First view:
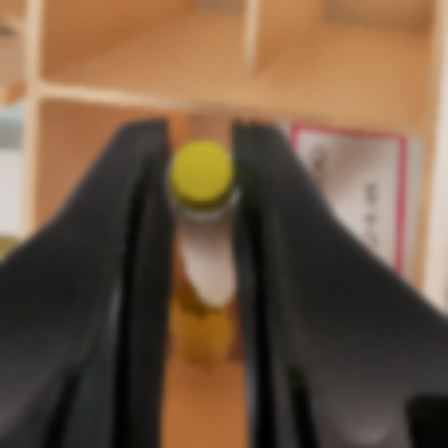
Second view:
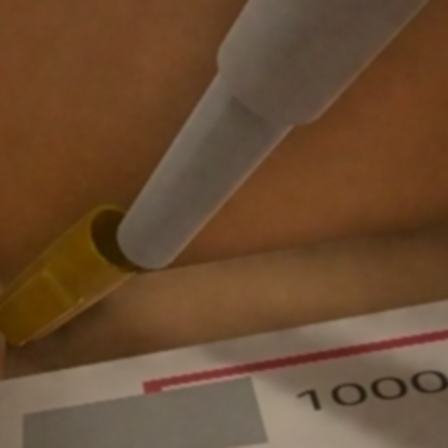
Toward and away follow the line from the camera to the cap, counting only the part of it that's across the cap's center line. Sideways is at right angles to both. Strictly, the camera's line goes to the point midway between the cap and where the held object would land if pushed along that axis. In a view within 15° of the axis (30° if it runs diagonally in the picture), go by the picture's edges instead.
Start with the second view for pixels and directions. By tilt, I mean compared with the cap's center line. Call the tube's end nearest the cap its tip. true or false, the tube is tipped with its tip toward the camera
false

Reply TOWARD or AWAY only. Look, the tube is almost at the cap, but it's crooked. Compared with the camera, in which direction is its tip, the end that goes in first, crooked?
AWAY

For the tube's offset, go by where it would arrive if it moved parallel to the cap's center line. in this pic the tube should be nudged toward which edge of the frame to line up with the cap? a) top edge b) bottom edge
a

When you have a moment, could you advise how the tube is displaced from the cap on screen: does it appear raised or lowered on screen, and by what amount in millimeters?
Lowered, 2 mm

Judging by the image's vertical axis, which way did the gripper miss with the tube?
Down

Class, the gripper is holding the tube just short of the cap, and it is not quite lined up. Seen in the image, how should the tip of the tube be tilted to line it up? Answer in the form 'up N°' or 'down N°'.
up 10°
